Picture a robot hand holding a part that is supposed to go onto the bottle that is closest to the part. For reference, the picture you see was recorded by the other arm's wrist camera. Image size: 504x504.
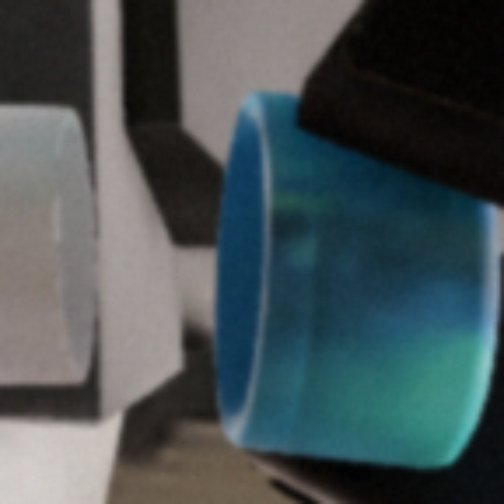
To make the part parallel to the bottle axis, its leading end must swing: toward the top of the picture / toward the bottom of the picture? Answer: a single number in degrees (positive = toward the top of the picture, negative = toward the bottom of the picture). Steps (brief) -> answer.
Leading end at (239, 265)
10 mm back along its center line: (362, 278)
If it were straight, that would be at (364, 267)
The difference has a component of 11.9 px toward the bottom of the picture
At about 11.84 px/mm, that's 11.9 / 11.84 = 1.0 mm
Its tail end leans asin(1.0 / 10) = 6° that way, so its leading end points toward the top of the picture
=> -6
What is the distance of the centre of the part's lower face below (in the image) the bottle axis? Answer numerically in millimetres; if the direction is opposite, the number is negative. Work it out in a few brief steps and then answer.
Leading end at (239, 265), bottle at (76, 243)
Gap along the axis ≈ 13.8 mm
Pushed straight on, it lands at (78, 263)
Its miss has a component of 19.5 px toward the bottom of the picture
Scale that way ≈ 11.1 px/mm
Offset = 19.5 / 11.1 = 1.8 mm
=> 1.8
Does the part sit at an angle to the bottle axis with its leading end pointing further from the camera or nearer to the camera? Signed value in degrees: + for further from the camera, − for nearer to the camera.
-11
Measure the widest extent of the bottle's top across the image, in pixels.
279 px
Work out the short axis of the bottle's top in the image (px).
41 px
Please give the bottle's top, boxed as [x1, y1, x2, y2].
[53, 106, 96, 384]
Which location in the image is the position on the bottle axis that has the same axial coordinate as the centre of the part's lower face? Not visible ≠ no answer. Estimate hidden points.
(237, 245)
